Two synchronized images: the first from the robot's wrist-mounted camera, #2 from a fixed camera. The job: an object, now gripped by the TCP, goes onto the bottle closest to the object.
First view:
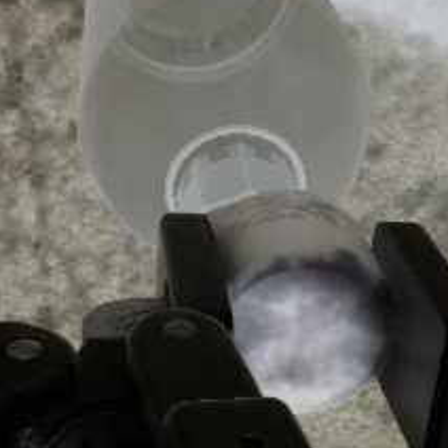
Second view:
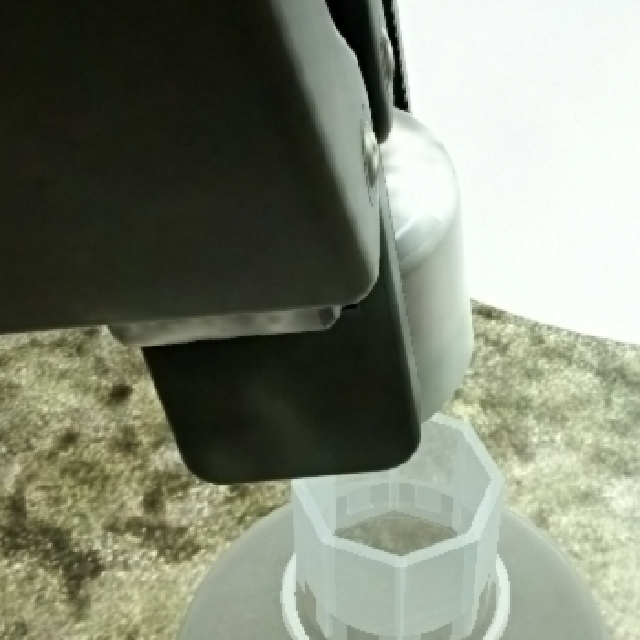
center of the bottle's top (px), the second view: (398, 479)
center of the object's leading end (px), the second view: (332, 347)
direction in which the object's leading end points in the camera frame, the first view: [0.06, -0.43, 0.90]
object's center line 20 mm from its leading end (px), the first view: (299, 331)

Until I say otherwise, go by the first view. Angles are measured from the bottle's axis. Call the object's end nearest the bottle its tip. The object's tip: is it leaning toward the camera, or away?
away

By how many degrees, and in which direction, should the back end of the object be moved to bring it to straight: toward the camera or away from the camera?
5.4°, away from the camera
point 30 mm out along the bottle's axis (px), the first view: (265, 346)
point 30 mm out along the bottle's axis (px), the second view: (398, 281)
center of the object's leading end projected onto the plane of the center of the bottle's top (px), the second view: (337, 459)
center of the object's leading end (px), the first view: (279, 269)
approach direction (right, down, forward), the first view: [0.07, -0.52, 0.85]
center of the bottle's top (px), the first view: (246, 246)

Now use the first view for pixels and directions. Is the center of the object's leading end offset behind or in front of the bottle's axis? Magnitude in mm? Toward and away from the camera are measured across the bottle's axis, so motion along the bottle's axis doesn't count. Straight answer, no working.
in front, 5.6 mm

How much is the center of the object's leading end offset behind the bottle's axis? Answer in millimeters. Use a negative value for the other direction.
-5.6
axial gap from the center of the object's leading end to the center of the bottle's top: 17.9 mm

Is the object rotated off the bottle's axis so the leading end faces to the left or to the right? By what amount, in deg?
left, 2.3°

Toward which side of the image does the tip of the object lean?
Left

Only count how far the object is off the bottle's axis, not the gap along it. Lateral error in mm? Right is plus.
4.6 mm

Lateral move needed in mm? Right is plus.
-4.6 mm
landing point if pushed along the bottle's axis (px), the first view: (266, 215)

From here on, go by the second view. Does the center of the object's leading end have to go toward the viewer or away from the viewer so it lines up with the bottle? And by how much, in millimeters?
toward, 3.1 mm
